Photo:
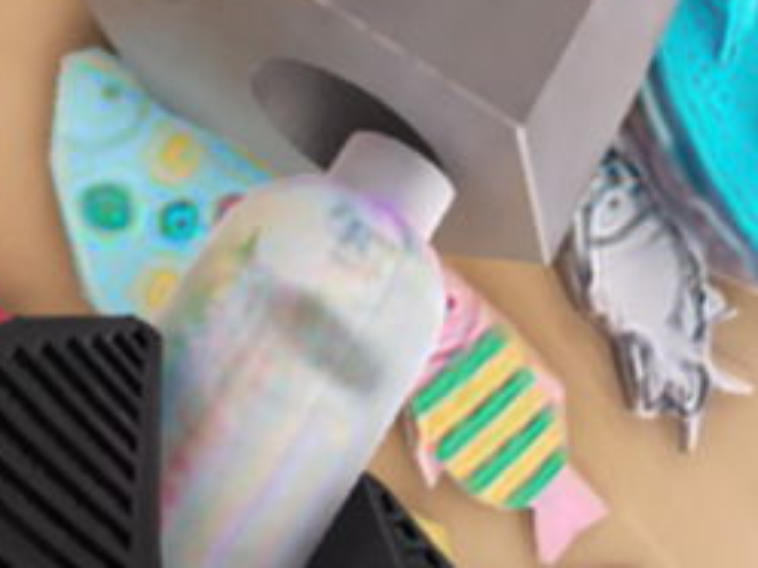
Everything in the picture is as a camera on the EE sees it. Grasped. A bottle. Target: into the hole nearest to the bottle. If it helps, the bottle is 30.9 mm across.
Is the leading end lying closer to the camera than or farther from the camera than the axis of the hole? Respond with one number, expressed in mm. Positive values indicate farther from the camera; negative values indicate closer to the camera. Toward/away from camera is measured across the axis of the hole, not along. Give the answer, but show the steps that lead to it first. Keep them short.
Leading end at [402, 167], hole at [346, 138]
Gap along the axis ≈ 1.5 mm
Pushed straight in, it lands at [407, 159]
Its miss has a component of 15.9 px closer to the camera
Scale that way ≈ 2.9 px/mm
Offset = 15.9 / 2.9 = 5.5 mm
Answer: -5.5
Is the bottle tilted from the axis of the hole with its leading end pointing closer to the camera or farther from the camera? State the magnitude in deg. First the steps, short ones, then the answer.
If it were straight, the bottle would be seen about 67° from end-on
It's seen about 70° from end-on
Its tail end leans 70 - 67 = 3° farther from the camera, so its leading end points closer to the camera
Answer: 3° closer
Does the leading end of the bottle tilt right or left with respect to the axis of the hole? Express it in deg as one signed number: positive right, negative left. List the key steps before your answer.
Leading end at [402, 167]
50 mm back along its center line: [191, 498]
If it were straight, that would be at [191, 500]
The difference has a component of 0.1 px left
At about 8.57 px/mm, that's 0.1 / 8.57 = 0.0 mm
Its tail end leans asin(0.0 / 50) = 0° that way
Answer: 0
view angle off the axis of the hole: 68°
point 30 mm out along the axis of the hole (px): [225, 319]
